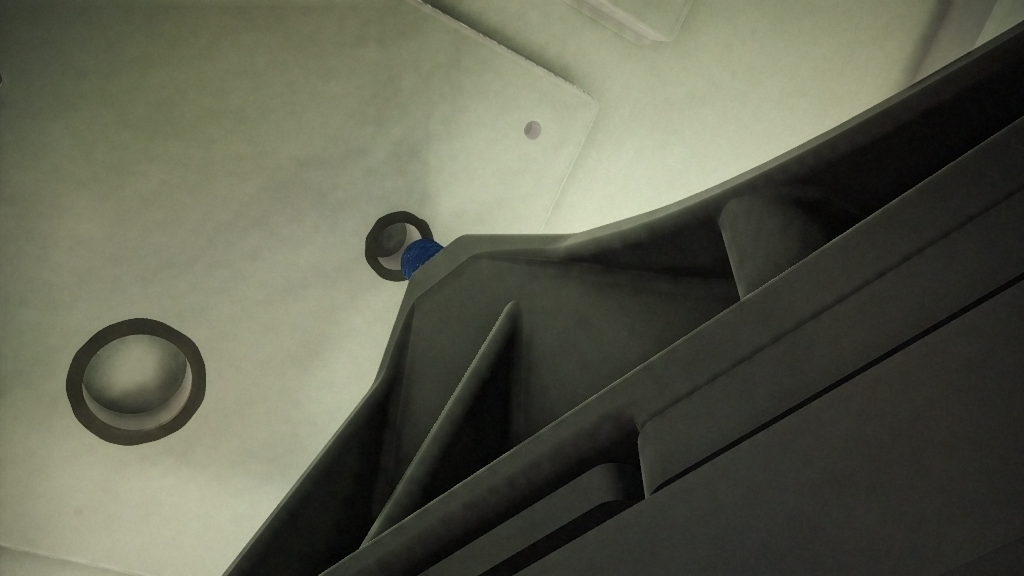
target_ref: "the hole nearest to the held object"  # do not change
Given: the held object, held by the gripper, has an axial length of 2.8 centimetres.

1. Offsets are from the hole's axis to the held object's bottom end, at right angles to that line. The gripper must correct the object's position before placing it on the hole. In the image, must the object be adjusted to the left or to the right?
To the left
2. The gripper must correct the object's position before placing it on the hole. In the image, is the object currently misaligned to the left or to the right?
To the right
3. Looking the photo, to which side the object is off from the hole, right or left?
Right
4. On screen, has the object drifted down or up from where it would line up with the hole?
Down
